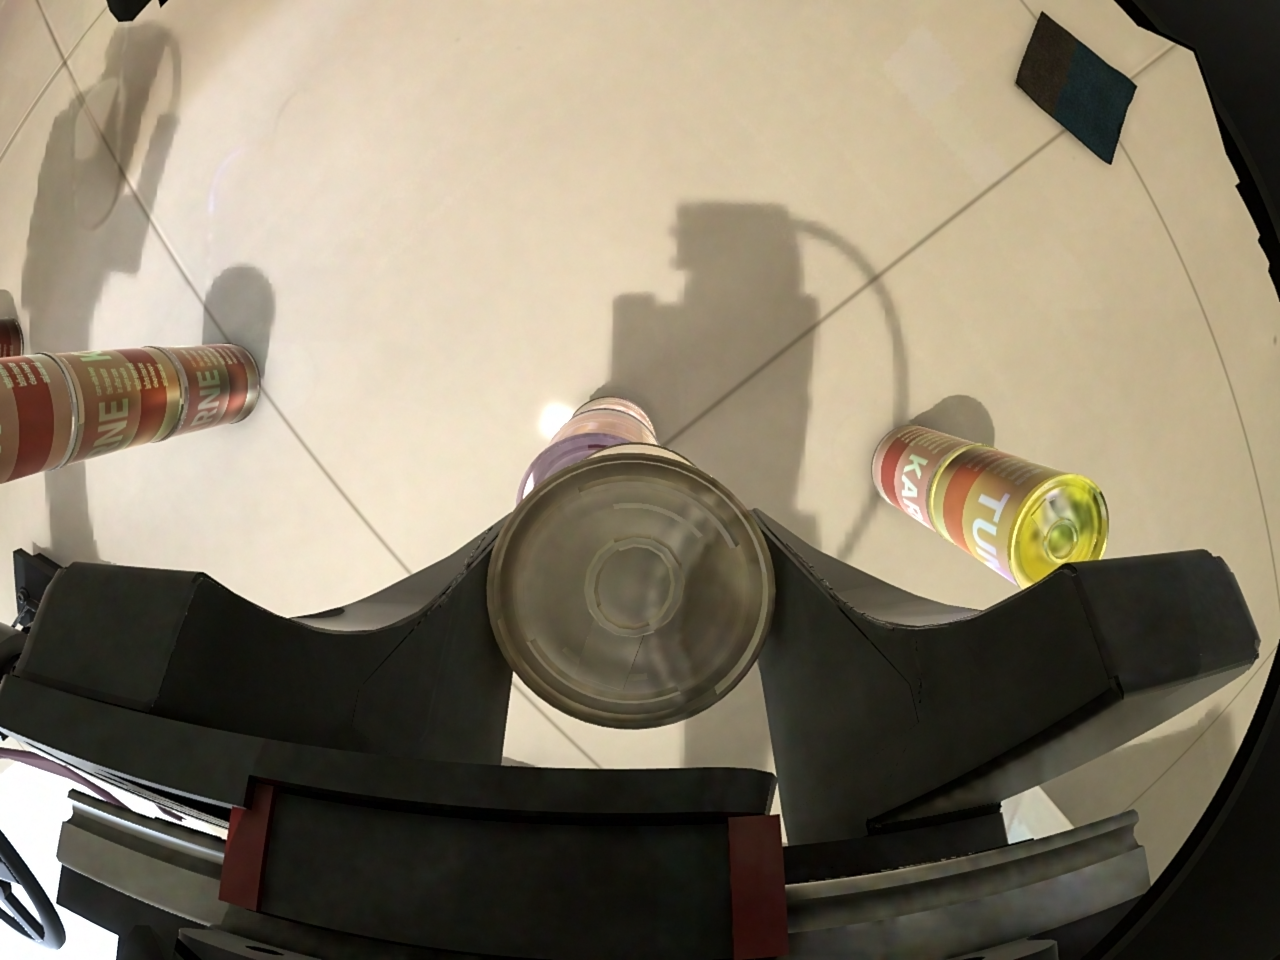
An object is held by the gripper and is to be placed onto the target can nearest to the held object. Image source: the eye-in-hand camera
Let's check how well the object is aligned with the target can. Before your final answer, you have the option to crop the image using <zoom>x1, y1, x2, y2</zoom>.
<zoom>460, 390, 820, 750</zoom>
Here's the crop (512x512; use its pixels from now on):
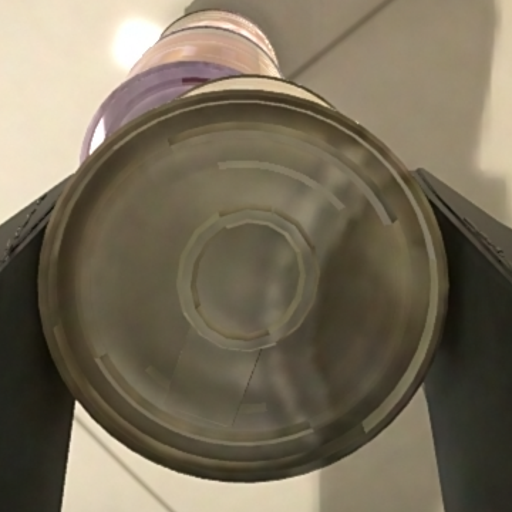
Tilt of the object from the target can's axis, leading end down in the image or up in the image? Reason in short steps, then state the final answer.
Leading end at (249, 199)
50 mm back along its center line: (246, 252)
If it were straight, that would be at (251, 286)
The difference has a component of 33.4 px up in the image
At about 5.83 px/mm, that's 33.4 / 5.83 = 5.7 mm
Its rear end leans asin(5.7 / 50) = 7° that way, so its leading end points down in the image
Answer: Down
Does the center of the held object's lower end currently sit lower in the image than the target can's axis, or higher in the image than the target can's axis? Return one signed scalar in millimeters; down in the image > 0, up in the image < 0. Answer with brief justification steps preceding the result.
Leading end at (249, 199), target can at (192, 175)
Gap along the axis ≈ 17.9 mm
Pushed straight on, it lands at (248, 177)
Its miss has a component of 2.8 px down in the image
Scale that way ≈ 4.15 px/mm
Offset = 2.8 / 4.15 = 0.7 mm
Answer: 0.7
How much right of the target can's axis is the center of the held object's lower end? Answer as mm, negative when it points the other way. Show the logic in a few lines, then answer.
Leading end at (249, 199), target can at (192, 175)
Gap along the axis ≈ 17.9 mm
Pushed straight on, it lands at (248, 177)
Its miss has a component of 56.5 px right
Scale that way ≈ 4.29 px/mm
Offset = 56.5 / 4.29 = 13.2 mm
Answer: 13.2
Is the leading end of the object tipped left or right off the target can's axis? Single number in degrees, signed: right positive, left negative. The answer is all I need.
1
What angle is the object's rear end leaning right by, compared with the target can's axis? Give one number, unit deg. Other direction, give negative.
-1
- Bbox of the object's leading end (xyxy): [125, 73, 374, 319]
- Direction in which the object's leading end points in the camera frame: [0.00, -0.09, 1.00]
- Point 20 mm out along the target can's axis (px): (187, 199)
